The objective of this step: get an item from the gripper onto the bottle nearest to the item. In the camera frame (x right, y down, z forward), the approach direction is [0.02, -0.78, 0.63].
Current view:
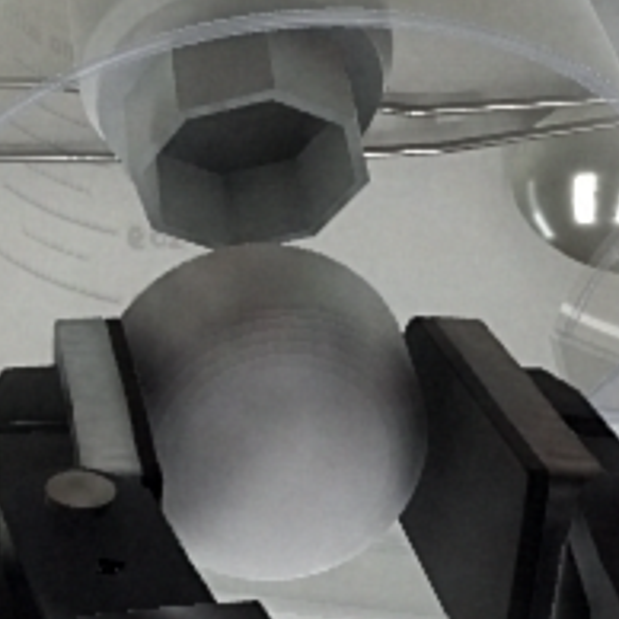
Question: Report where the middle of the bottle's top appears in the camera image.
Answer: [249, 176]
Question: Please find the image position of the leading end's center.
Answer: [251, 391]
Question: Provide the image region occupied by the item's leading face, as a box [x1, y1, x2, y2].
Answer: [94, 243, 409, 530]
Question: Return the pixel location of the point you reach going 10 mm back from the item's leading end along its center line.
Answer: [270, 434]
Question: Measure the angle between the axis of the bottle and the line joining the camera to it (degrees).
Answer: 47.6
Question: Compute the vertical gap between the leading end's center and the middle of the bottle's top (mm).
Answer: 25
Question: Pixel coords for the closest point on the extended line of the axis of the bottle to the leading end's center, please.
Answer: [276, 363]
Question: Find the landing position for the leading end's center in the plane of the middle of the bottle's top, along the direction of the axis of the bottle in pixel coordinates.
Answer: [227, 206]
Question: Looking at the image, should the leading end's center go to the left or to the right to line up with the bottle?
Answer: Right
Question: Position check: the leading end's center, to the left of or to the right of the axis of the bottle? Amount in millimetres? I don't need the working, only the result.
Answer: 3 mm left
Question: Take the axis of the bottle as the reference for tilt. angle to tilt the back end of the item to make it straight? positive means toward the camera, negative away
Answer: -29.4°
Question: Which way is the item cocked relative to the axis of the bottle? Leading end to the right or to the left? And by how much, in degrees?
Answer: 7.2° left
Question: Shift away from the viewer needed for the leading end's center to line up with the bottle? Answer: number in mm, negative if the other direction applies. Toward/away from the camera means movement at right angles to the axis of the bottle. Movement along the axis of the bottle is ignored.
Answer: -4
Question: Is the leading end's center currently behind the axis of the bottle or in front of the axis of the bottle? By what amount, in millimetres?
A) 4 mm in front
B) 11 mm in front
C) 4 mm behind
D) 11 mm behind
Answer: C
